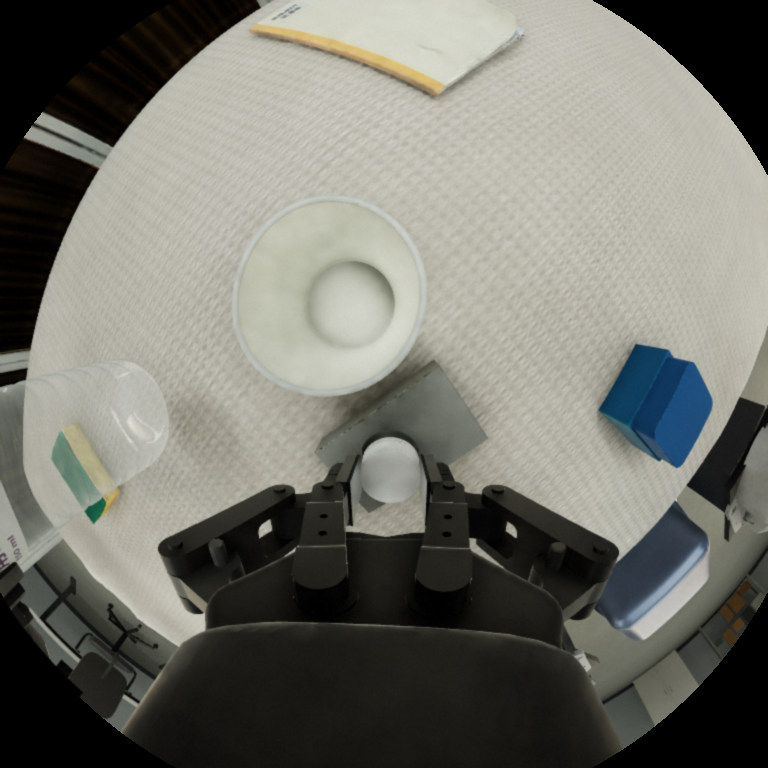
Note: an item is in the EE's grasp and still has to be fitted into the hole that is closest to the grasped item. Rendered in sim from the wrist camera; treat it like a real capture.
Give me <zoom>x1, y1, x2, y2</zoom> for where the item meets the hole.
<zoom>310, 400, 440, 530</zoom>
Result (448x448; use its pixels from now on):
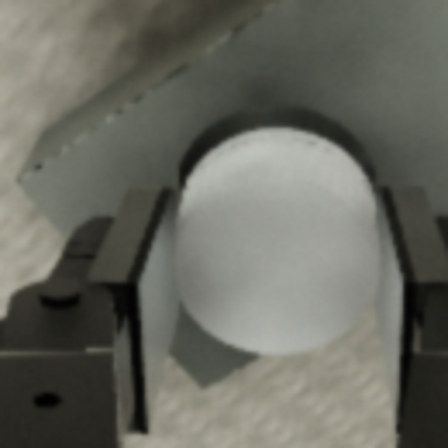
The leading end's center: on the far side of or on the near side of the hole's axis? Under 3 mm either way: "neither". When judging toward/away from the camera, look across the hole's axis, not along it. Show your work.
Leading end at (277, 218), hole at (276, 200)
Gap along the axis ≈ 7.0 mm
Pushed straight in, it lands at (277, 199)
Its miss has a component of 0.6 px to the near side
Scale that way ≈ 5.26 px/mm
Offset = 0.6 / 5.26 = 0.1 mm
So: neither
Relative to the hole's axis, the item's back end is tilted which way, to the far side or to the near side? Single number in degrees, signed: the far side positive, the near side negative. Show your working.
If it were straight, the item would be seen about 27° from end-on
It's seen about 26° from end-on
Its back end leans 27 - 26 = 1° to the near side, so its leading end points to the far side
So: -1
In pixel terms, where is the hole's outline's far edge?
(276, 288)
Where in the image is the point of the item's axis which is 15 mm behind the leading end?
(275, 261)
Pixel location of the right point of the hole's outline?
(379, 199)
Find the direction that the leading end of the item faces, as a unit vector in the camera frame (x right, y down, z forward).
[0.04, -0.19, 0.98]
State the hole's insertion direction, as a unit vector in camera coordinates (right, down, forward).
[0.02, -0.21, 0.98]
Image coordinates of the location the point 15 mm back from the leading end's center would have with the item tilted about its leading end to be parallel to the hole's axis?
(278, 264)
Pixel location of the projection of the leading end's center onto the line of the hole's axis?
(276, 219)
